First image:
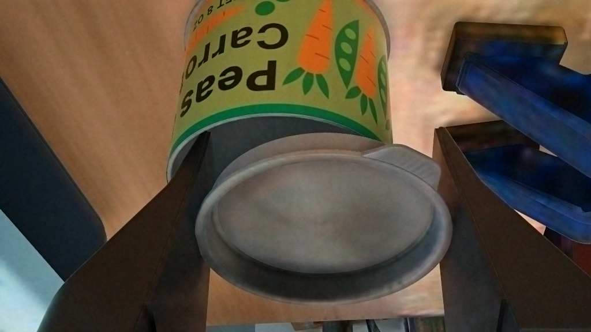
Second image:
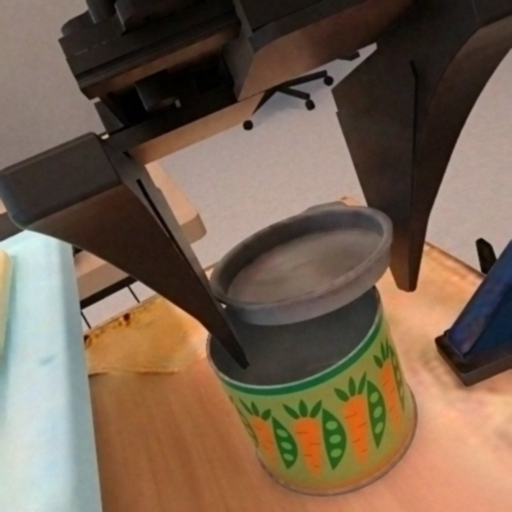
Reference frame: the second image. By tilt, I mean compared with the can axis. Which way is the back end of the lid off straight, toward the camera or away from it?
Away from the camera, by 6°.
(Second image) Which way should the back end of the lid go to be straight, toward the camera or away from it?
Toward the camera, by 6°.
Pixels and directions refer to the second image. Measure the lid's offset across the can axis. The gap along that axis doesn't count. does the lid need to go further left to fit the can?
yes
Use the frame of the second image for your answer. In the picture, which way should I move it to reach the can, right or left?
left
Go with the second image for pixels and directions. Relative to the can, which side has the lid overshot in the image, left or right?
Right
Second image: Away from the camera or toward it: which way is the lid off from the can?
away
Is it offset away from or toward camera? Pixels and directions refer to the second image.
Away
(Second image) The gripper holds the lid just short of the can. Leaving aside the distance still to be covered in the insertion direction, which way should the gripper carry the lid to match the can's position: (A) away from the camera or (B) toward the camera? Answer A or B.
B
